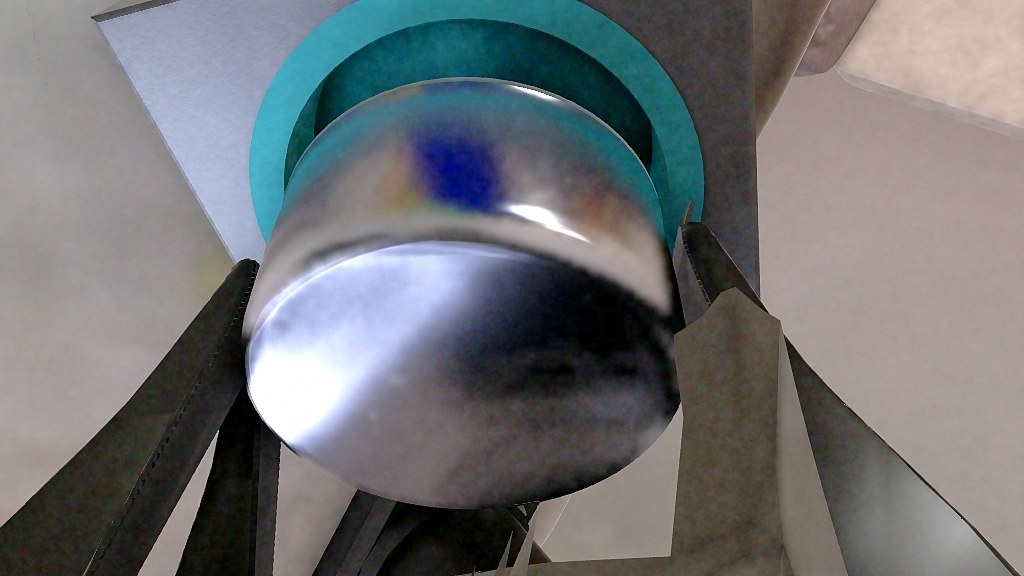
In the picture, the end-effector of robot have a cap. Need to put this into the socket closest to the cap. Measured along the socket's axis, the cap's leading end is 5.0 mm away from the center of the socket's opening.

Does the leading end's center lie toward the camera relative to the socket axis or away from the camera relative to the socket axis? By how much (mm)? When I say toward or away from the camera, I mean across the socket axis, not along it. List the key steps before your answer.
Leading end at [474, 247], socket at [476, 216]
Gap along the axis ≈ 5.0 mm
Pushed straight in, it lands at [475, 233]
Its miss has a component of 17.5 px away from the camera
Scale that way ≈ 4.39 px/mm
Offset = 17.5 / 4.39 = 4.0 mm
So: 4.0 mm away
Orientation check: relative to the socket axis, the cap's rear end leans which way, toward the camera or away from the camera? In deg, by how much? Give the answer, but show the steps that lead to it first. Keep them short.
If it were straight, the cap would be seen about 34° from end-on
It's seen about 39° from end-on
Its rear end leans 39 - 34 = 5° away from the camera, so its leading end points toward the camera
So: 5 degrees away
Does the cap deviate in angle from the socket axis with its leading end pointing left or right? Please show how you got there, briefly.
Leading end at [474, 247]
30 mm back along its center line: [468, 367]
If it were straight, that would be at [461, 354]
The difference has a component of 8.6 px right
At about 6.4 px/mm, that's 8.6 / 6.4 = 1.3 mm
Its rear end leans asin(1.3 / 30) = 2° that way, so its leading end points left
So: Left
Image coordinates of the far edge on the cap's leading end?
[458, 367]
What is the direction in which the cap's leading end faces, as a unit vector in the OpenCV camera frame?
[-0.01, -0.68, 0.74]
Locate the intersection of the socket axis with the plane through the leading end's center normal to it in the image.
[474, 229]
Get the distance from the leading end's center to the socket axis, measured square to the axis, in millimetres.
4.0
